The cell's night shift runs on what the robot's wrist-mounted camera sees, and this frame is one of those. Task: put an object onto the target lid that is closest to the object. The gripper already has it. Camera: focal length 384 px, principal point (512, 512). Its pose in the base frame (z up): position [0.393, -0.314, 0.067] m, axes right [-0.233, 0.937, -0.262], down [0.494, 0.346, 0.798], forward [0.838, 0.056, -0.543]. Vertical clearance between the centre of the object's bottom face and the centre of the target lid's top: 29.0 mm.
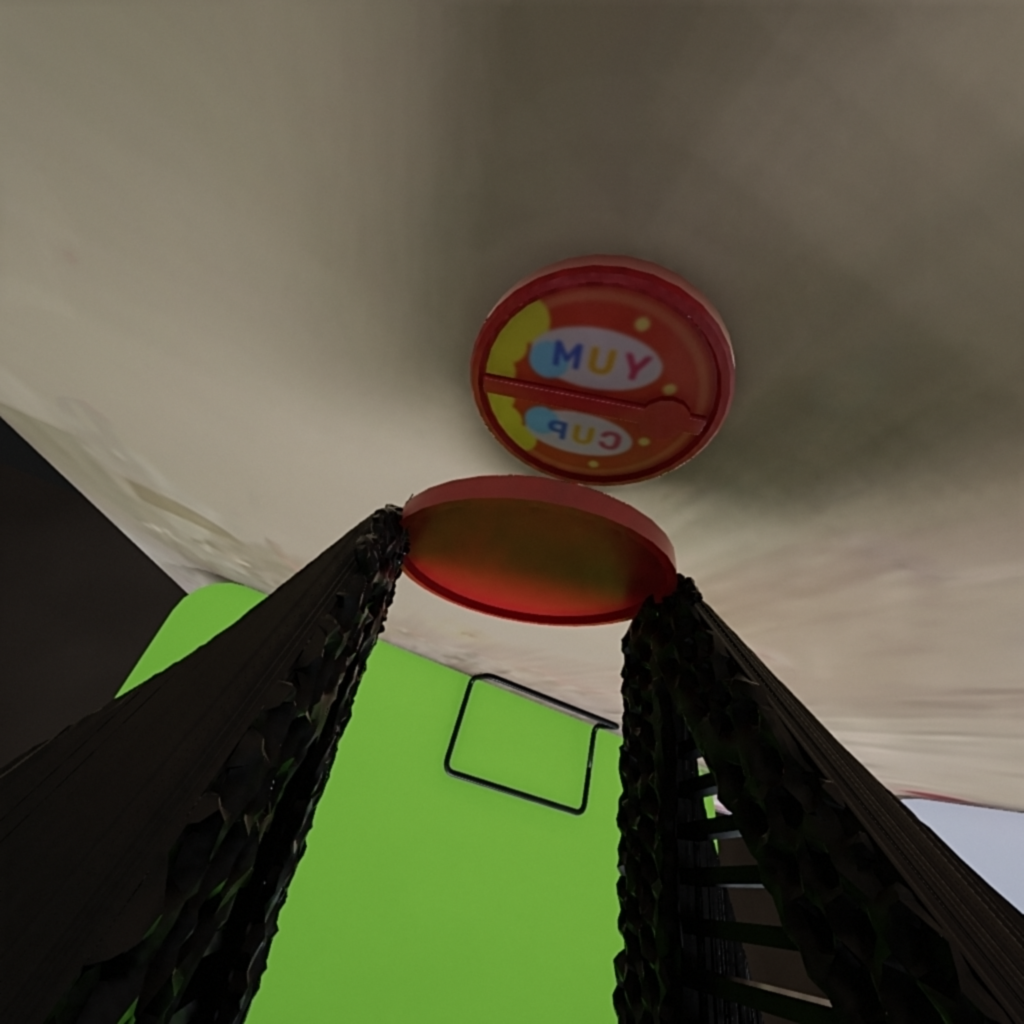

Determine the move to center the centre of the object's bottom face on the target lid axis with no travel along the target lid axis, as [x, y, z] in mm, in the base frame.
[-13.8, 1.1, 0.0]
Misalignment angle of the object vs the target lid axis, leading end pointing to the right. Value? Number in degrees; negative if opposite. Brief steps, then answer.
Leading end at (530, 558)
10 mm back along its center line: (522, 609)
If it were straight, that would be at (516, 608)
The difference has a component of 6.5 px to the right
At about 5.83 px/mm, that's 6.5 / 5.83 = 1.1 mm
Its rear end leans asin(1.1 / 10) = 6° that way, so its leading end points to the left
=> -6
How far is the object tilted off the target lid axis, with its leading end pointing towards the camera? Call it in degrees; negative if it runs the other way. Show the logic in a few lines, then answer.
Leading end at (530, 558)
10 mm back along its center line: (522, 609)
If it were straight, that would be at (516, 608)
The difference has a component of 0.2 px further from the camera
At about 2.01 px/mm, that's 0.2 / 2.01 = 0.1 mm
Its rear end leans asin(0.1 / 10) = 1° that way, so its leading end points nearer to the camera
=> +1
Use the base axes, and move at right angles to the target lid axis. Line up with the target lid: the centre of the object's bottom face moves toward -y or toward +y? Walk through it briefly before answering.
Move to the right ≈ 3.7 mm, along [-0.19, 0.98, 0.00]
Move further from the camera ≈ -13.4 mm, along [0.98, 0.19, 0.00]
y: 3.7 × 0.98 + -13.4 × 0.19 = 1.1 mm
=> +y
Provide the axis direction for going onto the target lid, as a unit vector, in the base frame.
[0.00, 0.00, -1.00]
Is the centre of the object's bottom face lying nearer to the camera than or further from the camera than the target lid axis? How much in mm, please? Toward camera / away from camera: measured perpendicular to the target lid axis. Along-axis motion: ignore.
Further, 13.4 mm
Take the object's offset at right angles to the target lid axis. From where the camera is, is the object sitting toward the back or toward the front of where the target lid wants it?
back
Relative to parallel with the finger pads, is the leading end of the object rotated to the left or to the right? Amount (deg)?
Right, 1°
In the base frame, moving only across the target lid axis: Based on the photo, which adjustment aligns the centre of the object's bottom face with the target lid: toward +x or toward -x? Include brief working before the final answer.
Move to the right ≈ 3.7 mm, along [-0.19, 0.98, 0.00]
Move further from the camera ≈ -13.4 mm, along [0.98, 0.19, 0.00]
x: 3.7 × -0.19 + -13.4 × 0.98 = -13.8 mm
=> -x
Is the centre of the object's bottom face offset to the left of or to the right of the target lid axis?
Left
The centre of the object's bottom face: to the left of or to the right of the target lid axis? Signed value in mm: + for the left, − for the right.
+3.7
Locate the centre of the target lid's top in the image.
(589, 405)
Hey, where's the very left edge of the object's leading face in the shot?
(399, 536)
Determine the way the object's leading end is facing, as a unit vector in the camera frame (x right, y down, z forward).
[0.15, -0.83, 0.54]
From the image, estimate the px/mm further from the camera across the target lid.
4.1
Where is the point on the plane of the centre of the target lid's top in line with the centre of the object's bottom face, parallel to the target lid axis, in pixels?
(560, 448)
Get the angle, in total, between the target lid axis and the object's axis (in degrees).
6°
